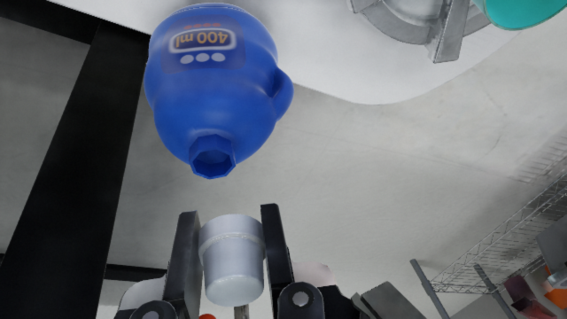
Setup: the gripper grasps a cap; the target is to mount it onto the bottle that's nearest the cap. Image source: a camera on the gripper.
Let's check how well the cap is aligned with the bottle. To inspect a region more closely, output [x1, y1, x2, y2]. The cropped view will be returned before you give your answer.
[90, 89, 320, 319]
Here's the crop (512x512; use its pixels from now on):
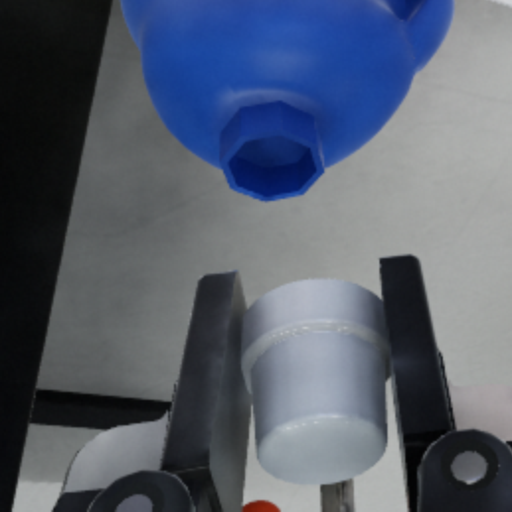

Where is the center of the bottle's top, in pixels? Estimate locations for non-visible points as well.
[272, 167]

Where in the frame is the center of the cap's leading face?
[316, 325]

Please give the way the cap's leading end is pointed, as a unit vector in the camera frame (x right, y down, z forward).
[-0.15, -0.65, 0.75]

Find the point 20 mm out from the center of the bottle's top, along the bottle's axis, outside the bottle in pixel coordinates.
[274, 249]

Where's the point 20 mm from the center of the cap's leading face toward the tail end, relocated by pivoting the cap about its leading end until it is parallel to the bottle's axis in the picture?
[322, 437]

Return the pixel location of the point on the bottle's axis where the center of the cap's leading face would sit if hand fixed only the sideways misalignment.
[275, 312]

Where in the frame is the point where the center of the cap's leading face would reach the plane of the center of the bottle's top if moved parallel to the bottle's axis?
[307, 182]

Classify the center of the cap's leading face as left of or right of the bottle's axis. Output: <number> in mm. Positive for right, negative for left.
7

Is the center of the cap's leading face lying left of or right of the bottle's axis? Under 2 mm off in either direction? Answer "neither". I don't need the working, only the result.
right

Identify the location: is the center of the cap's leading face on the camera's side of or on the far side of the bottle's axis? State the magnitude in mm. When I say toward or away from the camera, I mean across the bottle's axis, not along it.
far side, 5 mm

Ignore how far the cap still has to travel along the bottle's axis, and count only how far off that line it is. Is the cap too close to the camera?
No.

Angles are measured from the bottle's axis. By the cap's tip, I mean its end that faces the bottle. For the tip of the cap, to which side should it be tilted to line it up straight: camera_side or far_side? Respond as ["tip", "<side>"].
["tip", "camera_side"]

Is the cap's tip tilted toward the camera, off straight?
No.

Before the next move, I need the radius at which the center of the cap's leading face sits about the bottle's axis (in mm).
8 mm
